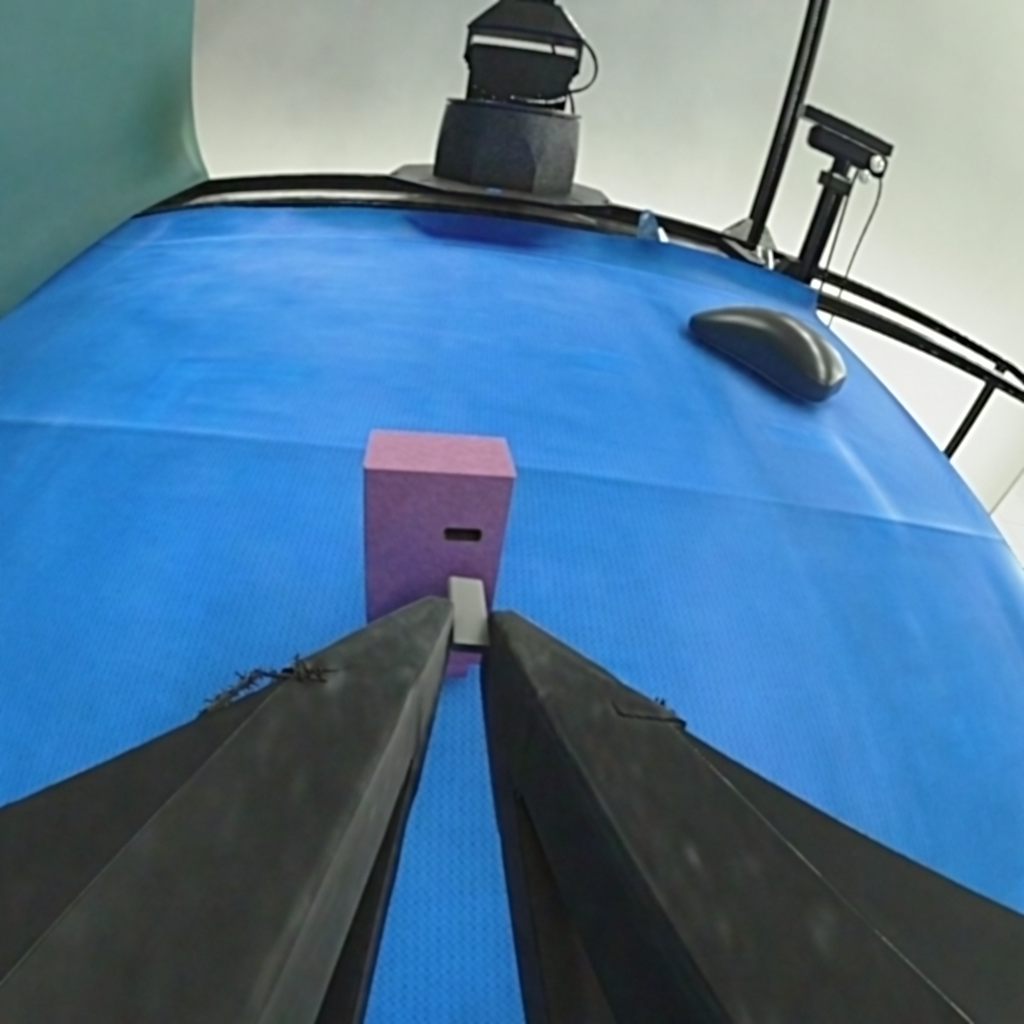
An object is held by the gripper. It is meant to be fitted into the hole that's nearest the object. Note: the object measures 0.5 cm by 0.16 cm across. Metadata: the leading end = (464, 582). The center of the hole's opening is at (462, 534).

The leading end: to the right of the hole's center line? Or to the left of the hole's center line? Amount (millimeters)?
Left, 0.5 mm
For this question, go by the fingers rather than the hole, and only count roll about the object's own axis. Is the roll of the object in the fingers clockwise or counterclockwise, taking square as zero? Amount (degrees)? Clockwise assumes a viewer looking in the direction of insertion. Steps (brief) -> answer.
Across its leading end, its midline runs from (447, 580) to (481, 584)
Square in the fingers, that would run from (447, 582) to (481, 583)
So it's rolled about 6° clockwise
Final answer: Clockwise, 6°
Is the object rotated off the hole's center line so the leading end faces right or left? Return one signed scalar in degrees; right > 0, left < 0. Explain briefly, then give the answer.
Leading end at (464, 582)
10 mm back along its center line: (469, 631)
If it were straight, that would be at (470, 632)
The difference has a component of 1.1 px left
At about 7.75 px/mm, that's 1.1 / 7.75 = 0.1 mm
Its back end leans asin(0.1 / 10) = 1° that way, so its leading end points right
Final answer: +1
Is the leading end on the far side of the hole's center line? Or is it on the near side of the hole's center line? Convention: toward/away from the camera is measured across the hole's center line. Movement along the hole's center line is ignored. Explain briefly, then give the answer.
Leading end at (464, 582), hole at (462, 534)
Gap along the axis ≈ 7.7 mm
Pushed straight in, it lands at (461, 550)
Its miss has a component of 15.8 px to the far side
Scale that way ≈ 5.26 px/mm
Offset = 15.8 / 5.26 = 3.0 mm
Final answer: Far side
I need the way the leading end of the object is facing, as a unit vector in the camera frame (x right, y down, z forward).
[-0.13, -0.52, 0.85]
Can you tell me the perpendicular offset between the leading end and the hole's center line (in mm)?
3.1 mm
